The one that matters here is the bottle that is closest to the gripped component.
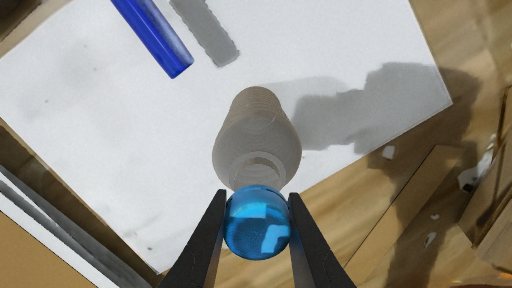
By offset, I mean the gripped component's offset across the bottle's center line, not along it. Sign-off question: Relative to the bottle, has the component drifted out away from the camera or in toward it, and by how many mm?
Out away from the camera, 2.5 mm

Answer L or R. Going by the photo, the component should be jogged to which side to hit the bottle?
R

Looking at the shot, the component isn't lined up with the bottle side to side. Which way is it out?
Left
